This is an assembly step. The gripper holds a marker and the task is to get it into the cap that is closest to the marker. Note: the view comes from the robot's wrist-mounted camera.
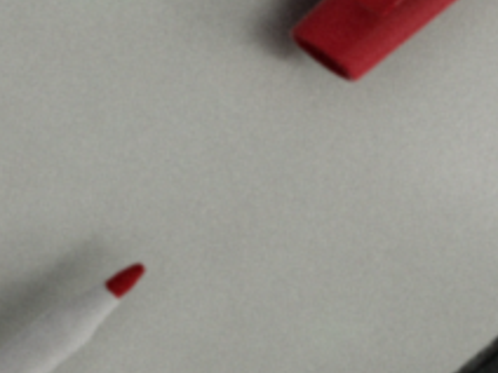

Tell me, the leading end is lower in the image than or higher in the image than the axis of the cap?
Lower
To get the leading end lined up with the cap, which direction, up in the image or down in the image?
Up
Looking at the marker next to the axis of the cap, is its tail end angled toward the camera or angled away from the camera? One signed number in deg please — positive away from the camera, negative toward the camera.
-4
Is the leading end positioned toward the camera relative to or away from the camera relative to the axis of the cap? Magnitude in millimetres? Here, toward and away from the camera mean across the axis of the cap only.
1.3 mm away
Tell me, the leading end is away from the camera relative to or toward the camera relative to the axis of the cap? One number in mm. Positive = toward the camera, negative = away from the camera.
-1.3
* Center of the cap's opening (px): (320, 57)
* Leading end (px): (143, 265)
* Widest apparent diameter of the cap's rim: 72 px
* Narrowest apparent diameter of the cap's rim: 11 px
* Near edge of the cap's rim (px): (324, 52)
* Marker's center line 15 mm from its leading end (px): (75, 319)
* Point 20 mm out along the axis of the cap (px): (204, 159)
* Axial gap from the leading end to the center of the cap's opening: 38.5 mm
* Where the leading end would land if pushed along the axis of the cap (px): (357, 87)
